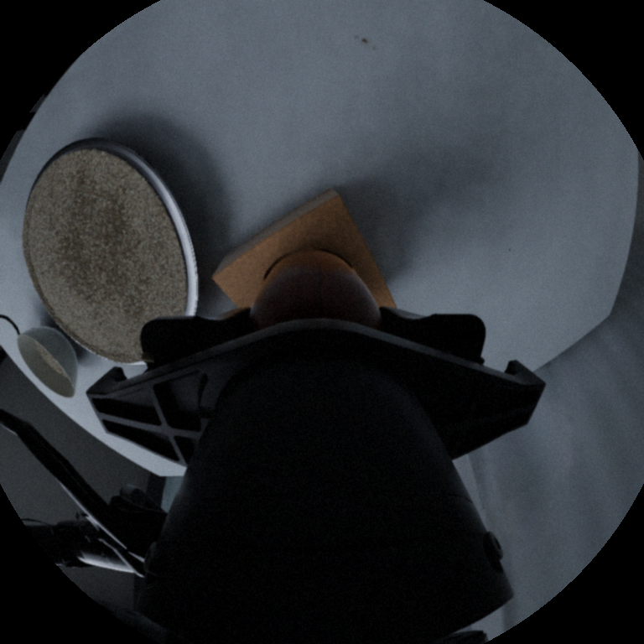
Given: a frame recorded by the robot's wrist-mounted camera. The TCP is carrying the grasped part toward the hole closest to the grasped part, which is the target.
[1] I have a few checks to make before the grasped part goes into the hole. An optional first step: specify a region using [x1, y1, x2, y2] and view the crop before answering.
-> [230, 190, 410, 370]
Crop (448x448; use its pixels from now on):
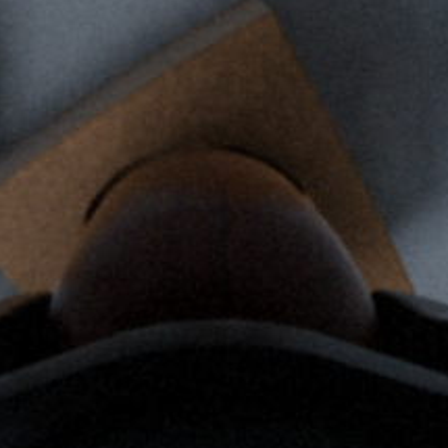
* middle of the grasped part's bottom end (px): (202, 252)
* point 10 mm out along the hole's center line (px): (203, 279)
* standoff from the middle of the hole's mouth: 8.4 mm
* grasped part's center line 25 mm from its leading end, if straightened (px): (208, 303)
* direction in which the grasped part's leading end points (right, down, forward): [-0.08, -0.64, 0.76]
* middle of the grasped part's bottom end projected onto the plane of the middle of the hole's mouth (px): (200, 238)

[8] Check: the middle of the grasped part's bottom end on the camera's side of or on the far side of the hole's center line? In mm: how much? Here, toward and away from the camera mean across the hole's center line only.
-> camera's side, 8.0 mm

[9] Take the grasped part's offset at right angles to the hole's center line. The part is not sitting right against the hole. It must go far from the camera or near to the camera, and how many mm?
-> Far from the camera, by 8.0 mm.

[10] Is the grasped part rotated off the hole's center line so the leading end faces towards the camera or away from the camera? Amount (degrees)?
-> towards, 3°
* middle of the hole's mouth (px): (201, 261)
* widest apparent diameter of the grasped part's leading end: 227 px
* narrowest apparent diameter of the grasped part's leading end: 191 px
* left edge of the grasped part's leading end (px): (90, 265)
